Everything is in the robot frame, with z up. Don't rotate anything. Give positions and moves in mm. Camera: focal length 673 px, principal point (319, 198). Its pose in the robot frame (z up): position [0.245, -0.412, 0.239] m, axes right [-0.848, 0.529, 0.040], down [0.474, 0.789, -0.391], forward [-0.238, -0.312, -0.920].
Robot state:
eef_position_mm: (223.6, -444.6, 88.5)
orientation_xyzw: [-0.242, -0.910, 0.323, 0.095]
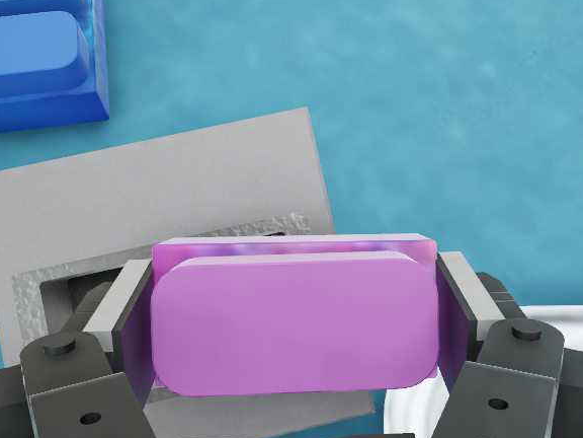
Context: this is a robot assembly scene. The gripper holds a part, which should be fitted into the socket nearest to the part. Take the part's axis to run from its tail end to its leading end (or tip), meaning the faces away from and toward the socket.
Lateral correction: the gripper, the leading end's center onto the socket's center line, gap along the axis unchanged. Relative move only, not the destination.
(29.3, -11.5, -1.5)
